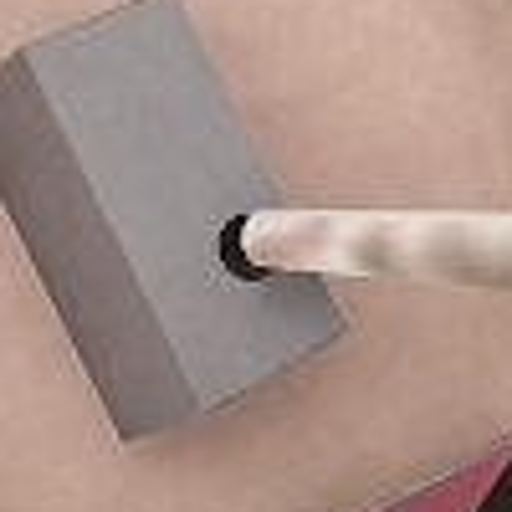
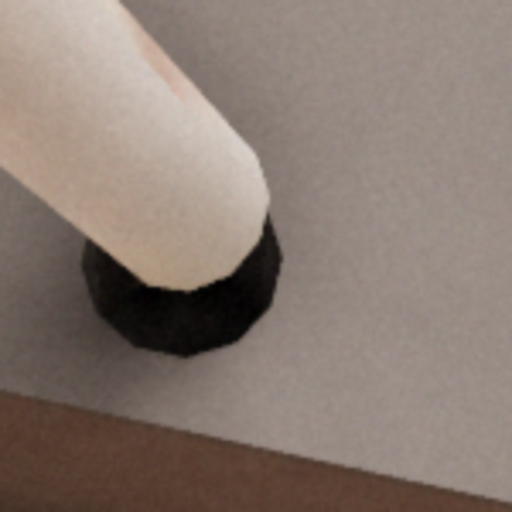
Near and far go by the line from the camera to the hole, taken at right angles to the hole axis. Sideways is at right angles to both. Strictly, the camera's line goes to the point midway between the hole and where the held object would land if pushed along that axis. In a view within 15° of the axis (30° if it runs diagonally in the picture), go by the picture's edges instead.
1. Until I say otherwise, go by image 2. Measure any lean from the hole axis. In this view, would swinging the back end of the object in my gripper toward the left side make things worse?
Yes
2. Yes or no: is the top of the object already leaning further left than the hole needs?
yes
